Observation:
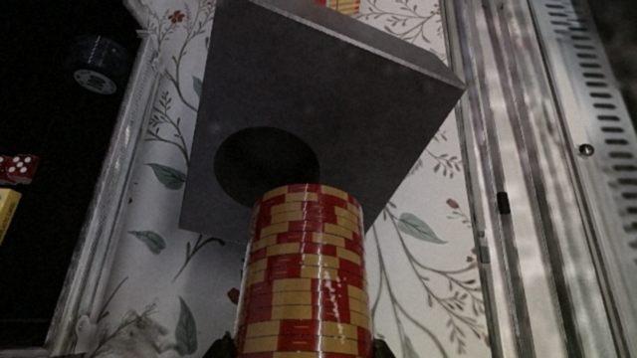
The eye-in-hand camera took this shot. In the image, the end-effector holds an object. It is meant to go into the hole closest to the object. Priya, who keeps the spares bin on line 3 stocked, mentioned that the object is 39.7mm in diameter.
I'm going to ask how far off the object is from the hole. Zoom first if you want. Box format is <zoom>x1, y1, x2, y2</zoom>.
<zoom>220, 28, 550, 358</zoom>
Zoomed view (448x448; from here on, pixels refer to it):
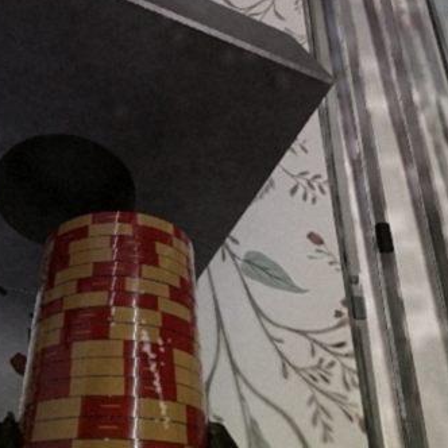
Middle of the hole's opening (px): (64, 197)
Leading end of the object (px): (119, 254)
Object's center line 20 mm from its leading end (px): (116, 326)
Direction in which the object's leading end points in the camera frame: [0.01, -0.80, 0.60]
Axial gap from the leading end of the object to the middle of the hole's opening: 25.0 mm
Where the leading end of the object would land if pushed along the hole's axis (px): (120, 198)

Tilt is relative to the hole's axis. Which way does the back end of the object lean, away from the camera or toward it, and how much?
Away from the camera, 15 degrees.

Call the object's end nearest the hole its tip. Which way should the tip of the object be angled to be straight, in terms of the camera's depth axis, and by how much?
Away from the camera, 15°
